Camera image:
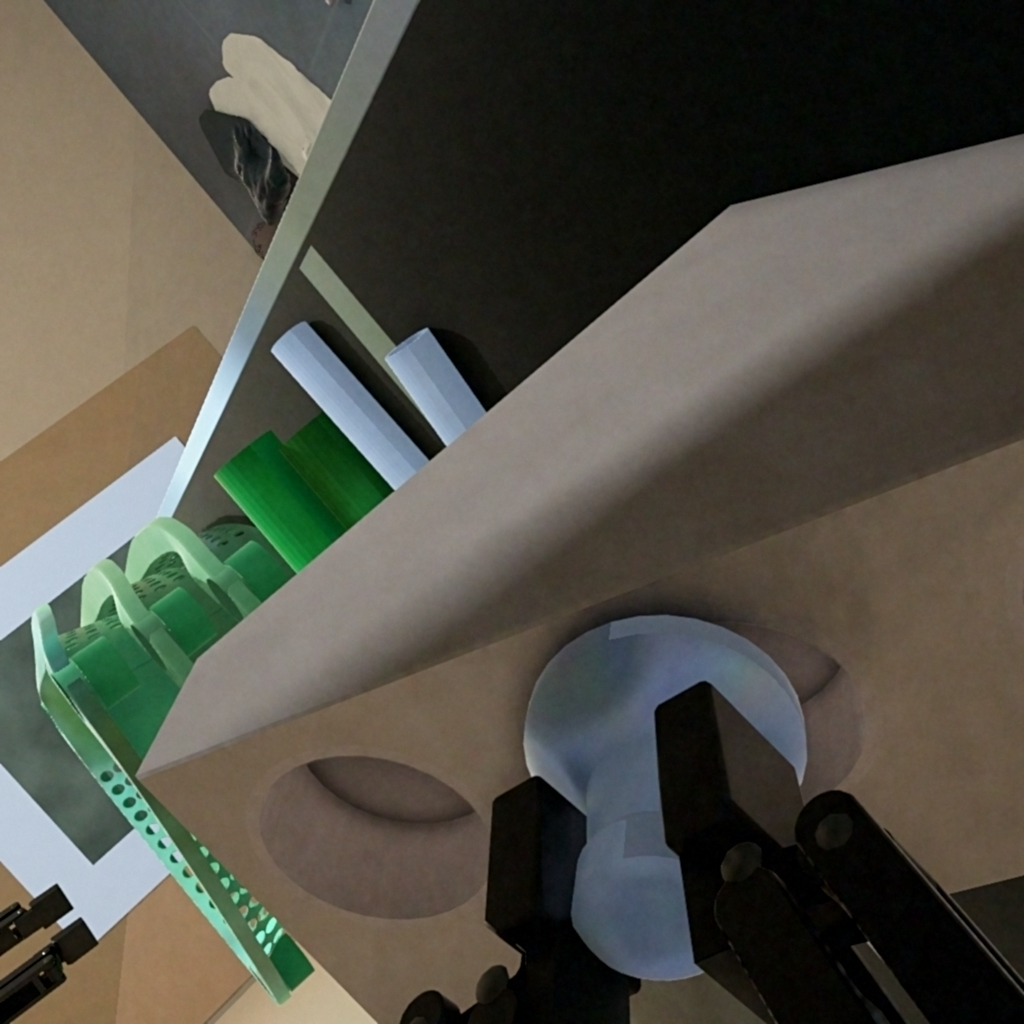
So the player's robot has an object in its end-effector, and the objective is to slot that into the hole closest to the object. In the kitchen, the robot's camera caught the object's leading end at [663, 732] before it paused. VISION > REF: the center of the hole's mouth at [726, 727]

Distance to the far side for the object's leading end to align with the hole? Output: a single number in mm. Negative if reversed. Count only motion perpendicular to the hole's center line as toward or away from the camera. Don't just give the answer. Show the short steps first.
Leading end at [663, 732], hole at [726, 727]
Gap along the axis ≈ 4.7 mm
Pushed straight in, it lands at [664, 706]
Its miss has a component of 18.9 px to the near side
Scale that way ≈ 5.62 px/mm
Offset = 18.9 / 5.62 = 3.4 mm
Final answer: 3.4
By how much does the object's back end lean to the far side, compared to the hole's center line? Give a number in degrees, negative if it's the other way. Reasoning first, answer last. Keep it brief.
Leading end at [663, 732]
30 mm back along its center line: [655, 905]
If it were straight, that would be at [655, 928]
The difference has a component of 21.0 px to the near side
At about 6.07 px/mm, that's 21.0 / 6.07 = 3.5 mm
Its back end leans asin(3.5 / 30) = 7° that way, so its leading end points to the far side
Final answer: -7
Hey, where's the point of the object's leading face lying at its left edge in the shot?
[527, 727]
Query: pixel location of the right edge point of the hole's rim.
[866, 732]
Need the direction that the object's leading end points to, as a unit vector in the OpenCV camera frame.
[0.14, -0.45, 0.88]
